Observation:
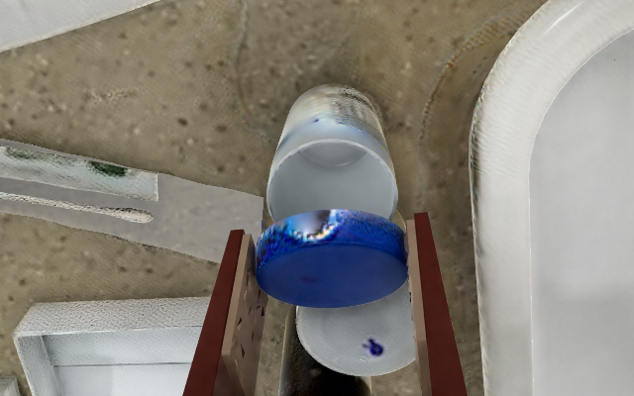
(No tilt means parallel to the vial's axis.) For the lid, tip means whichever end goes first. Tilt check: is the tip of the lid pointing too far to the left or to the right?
left

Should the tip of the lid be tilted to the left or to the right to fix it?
The tip should be tilted to the right.

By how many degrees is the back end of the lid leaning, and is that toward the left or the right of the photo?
3°, toward the right.

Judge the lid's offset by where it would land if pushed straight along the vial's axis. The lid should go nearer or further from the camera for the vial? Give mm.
Nearer, 7.5 mm.

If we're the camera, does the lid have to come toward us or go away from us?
toward us

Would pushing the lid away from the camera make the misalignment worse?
Yes

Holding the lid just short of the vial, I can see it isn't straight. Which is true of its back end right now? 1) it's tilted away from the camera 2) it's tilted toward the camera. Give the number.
1

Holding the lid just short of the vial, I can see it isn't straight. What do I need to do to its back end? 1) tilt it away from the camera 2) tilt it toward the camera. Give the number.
2
